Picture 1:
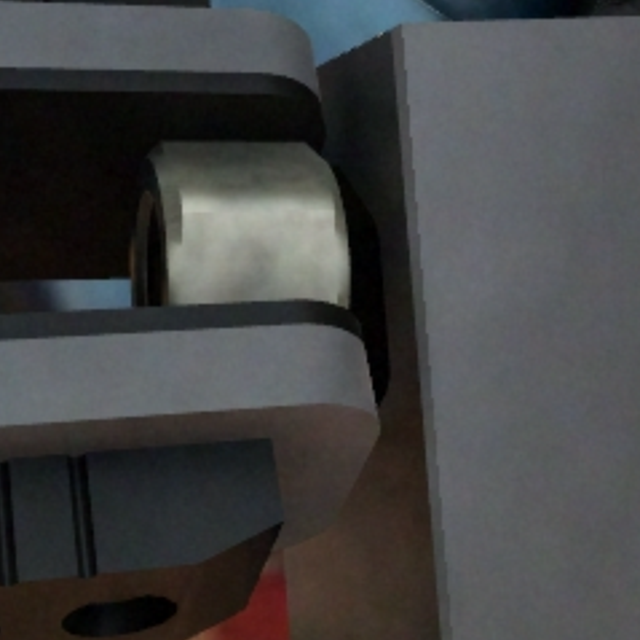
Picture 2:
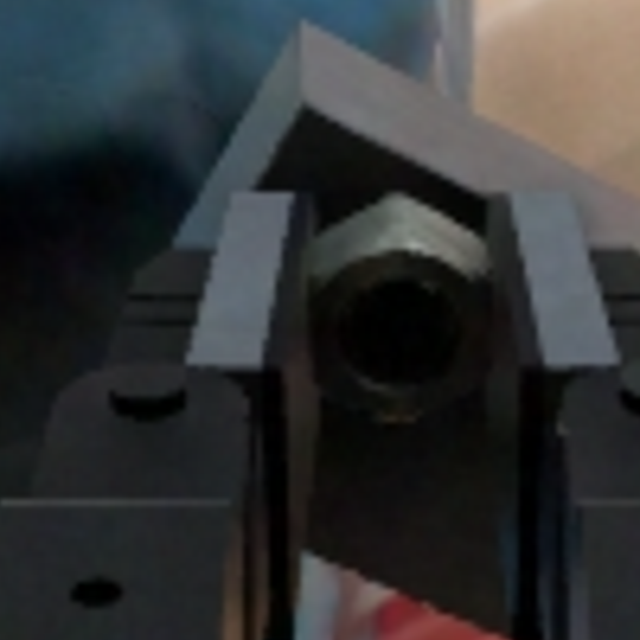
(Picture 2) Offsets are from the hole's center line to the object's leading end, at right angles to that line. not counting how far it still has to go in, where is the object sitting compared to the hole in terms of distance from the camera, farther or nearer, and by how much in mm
nearer, 5.5 mm
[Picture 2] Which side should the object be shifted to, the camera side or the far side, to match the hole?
The far side, 5.5 mm.
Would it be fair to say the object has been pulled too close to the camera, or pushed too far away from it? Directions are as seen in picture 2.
pulled
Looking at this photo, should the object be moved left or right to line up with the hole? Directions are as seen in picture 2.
It should be moved left.
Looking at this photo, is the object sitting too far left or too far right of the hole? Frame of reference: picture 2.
It's sitting too far right.
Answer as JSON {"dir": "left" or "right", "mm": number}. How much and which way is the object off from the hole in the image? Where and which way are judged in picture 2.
{"dir": "right", "mm": 1.1}
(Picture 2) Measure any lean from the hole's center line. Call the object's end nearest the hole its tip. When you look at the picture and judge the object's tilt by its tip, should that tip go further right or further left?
The tip should go further left.
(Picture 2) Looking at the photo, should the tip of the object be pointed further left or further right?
It should be pointed further left.
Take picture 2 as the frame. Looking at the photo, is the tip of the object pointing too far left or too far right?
It's pointing too far right.
